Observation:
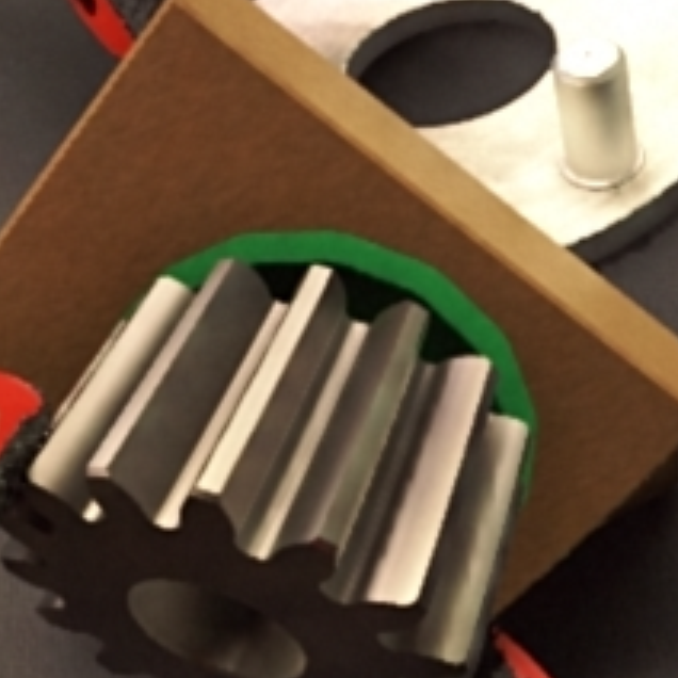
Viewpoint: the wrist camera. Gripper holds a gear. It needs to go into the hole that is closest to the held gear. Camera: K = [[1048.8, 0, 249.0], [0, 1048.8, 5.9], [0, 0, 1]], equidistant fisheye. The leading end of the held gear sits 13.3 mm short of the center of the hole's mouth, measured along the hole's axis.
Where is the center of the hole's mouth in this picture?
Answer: (307, 442)
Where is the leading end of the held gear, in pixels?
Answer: (315, 422)
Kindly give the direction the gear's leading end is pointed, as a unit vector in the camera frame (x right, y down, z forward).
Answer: [0.37, -0.45, 0.82]
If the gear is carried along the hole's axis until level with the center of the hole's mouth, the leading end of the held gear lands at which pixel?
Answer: (337, 368)
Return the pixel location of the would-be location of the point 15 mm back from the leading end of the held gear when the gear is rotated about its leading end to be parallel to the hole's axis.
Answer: (283, 499)
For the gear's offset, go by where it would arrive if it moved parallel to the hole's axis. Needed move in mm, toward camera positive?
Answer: -10 mm
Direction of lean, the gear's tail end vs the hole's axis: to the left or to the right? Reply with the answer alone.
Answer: left
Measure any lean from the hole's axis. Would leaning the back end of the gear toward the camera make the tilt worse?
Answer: No
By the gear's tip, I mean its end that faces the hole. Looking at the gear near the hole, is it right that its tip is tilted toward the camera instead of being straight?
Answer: Yes
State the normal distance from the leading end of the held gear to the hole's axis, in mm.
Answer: 10
